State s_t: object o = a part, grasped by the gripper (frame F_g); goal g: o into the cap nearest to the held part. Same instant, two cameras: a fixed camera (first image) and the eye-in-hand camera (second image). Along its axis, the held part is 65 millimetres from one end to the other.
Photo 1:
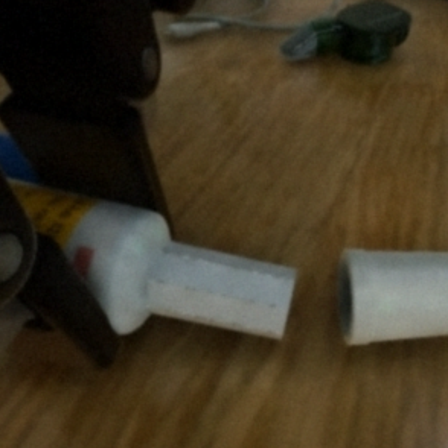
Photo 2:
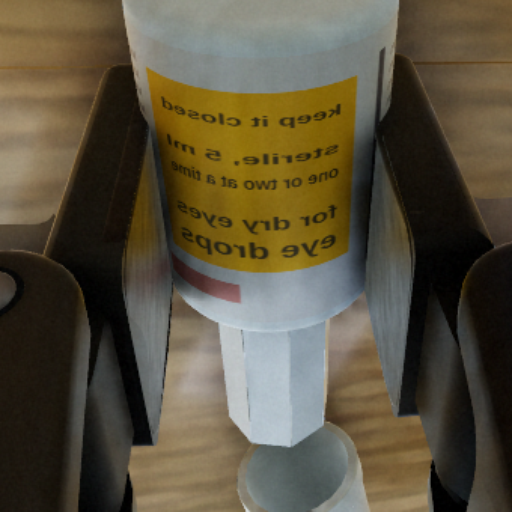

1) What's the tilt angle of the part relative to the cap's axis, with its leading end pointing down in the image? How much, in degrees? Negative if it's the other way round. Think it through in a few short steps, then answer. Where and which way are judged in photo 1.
Leading end at (289, 304)
30 mm back along its center line: (144, 273)
If it were straight, that would be at (138, 310)
The difference has a component of 37.1 px up in the image
At about 4.98 px/mm, that's 37.1 / 4.98 = 7.4 mm
Its rear end leans asin(7.4 / 30) = 14° that way, so its leading end points down in the image
Answer: 14
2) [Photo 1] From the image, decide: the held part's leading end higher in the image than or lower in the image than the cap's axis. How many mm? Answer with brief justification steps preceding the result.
Leading end at (289, 304), cap at (344, 296)
Gap along the axis ≈ 11.3 mm
Pushed straight in, it lands at (342, 302)
Its miss has a component of 5.4 px down in the image
Scale that way ≈ 4.8 px/mm
Offset = 5.4 / 4.8 = 1.1 mm
Answer: Lower, 1.1 mm
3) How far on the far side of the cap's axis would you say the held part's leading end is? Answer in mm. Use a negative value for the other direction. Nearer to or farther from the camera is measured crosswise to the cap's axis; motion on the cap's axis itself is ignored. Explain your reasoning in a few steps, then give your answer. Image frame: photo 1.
Photo 1: leading end at (289, 304), cap at (344, 296)
Photo 2: leading end at (278, 404), cap at (296, 467)
Let g be the gap along the axis, d the offset away from photo 1's camera, and s the offset downward in photo 1
s ≈ 1.1 mm
In photo 1 it looks 11.6 mm out along the axis: 0.99 g + 0.16 d = 11.6
In photo 2 it looks 0.9 mm across the axis (right is positive): 0.66 d - 0.75 s = 0.9
Solving: g = 11.3 mm, d = 2.6 mm
Answer: 2.6
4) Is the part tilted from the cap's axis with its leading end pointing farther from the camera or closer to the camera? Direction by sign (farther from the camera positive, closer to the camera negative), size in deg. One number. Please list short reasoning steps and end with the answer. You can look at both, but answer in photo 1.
If it were straight, the part would be seen about 89° from end-on
It's seen about 89° from end-on
Its rear end leans 89 - 89 = 0°
Answer: 0
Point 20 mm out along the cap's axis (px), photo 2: (262, 379)
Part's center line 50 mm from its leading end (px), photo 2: (267, 114)
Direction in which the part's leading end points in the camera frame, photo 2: [-0.01, 0.76, 0.65]
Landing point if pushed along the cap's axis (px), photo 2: (296, 452)
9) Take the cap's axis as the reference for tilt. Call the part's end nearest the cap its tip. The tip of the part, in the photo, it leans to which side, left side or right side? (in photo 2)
left
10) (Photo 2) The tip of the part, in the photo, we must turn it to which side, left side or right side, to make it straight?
right
